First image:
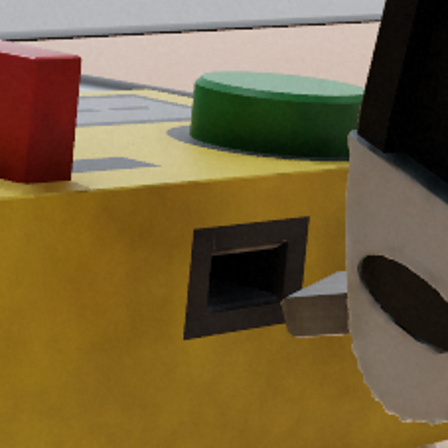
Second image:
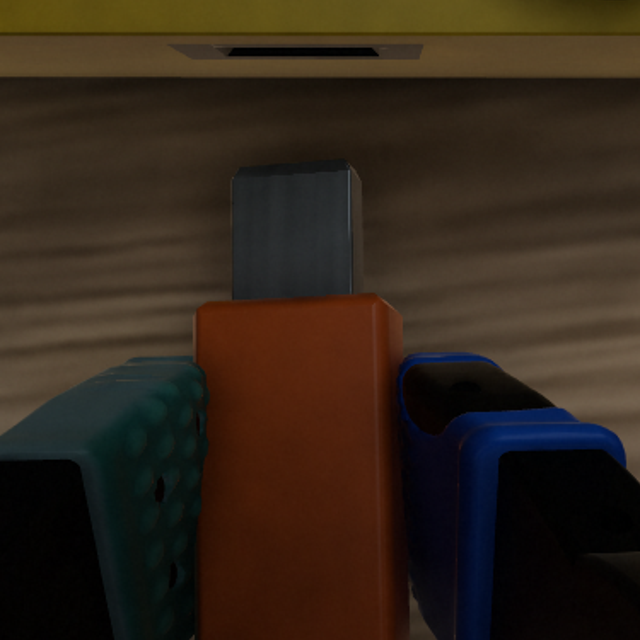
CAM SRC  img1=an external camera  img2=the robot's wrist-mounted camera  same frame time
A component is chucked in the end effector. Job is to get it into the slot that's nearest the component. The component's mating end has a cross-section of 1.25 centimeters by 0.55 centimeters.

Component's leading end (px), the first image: (308, 305)
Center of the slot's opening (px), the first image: (247, 276)
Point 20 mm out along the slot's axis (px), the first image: (363, 306)
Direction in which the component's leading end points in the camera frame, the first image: [-0.80, 0.13, 0.58]
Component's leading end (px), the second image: (296, 167)
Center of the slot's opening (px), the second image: (300, 52)
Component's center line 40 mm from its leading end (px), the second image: (302, 561)
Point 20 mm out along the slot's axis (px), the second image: (301, 253)
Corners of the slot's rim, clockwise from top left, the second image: (220, 47), (373, 47), (374, 55), (231, 56)
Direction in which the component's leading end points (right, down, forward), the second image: [-0.02, -1.00, 0.10]
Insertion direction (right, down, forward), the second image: [0.00, -0.99, -0.17]
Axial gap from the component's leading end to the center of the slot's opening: 1.13 cm
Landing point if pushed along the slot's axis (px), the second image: (295, 53)
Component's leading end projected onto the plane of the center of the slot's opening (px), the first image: (244, 288)
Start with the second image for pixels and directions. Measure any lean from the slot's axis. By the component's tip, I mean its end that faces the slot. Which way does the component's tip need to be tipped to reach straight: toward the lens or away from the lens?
Toward the lens, by 15°.
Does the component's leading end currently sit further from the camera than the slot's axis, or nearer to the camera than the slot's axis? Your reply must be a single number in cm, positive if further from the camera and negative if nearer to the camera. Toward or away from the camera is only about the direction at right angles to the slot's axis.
0.16
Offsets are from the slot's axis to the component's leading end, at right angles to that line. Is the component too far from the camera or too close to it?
Too far from the camera, by 1.6 mm.
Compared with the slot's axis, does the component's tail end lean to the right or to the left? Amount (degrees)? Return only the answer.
0 degrees
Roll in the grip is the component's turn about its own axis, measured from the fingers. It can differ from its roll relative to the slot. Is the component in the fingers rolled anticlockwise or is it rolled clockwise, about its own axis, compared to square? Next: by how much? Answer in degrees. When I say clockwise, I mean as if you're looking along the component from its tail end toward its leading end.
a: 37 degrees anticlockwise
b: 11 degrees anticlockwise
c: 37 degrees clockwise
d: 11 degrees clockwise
b
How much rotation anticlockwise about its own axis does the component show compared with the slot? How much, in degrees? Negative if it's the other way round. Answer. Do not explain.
11
